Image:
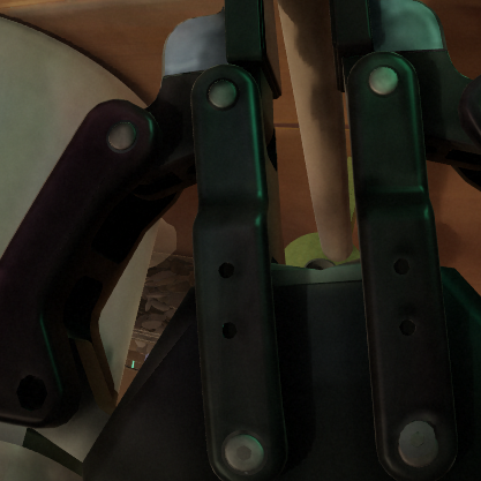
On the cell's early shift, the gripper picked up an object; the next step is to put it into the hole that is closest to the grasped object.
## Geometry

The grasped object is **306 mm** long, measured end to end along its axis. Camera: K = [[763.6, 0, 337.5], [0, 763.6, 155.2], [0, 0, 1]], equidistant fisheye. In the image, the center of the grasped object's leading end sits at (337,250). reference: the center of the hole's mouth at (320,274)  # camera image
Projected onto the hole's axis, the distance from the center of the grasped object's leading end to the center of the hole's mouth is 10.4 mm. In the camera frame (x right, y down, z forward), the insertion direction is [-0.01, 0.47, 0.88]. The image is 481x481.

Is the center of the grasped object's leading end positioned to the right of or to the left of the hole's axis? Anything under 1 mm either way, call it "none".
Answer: right

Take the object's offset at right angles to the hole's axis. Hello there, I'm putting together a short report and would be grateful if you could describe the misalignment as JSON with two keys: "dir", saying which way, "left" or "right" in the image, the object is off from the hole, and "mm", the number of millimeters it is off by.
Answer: {"dir": "right", "mm": 7}

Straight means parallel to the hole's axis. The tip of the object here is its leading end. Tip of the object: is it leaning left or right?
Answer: Right.

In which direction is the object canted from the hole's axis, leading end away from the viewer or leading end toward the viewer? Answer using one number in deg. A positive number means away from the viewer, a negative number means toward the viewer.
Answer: 0.4

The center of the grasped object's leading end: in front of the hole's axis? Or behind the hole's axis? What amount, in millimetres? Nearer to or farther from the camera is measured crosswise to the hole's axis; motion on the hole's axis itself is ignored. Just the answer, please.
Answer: behind, 6 mm

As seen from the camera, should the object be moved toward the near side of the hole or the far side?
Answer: near

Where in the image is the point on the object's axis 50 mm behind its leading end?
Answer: (328,197)

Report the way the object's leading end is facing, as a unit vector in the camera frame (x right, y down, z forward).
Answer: [0.06, 0.46, 0.88]

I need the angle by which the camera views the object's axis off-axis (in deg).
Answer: 20.8 degrees

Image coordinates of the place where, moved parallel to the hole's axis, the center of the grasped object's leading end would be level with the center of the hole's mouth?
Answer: (337,259)

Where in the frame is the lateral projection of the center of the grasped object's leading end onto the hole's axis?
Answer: (320,265)

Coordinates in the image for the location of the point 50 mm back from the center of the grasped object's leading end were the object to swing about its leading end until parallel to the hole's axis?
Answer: (339,196)
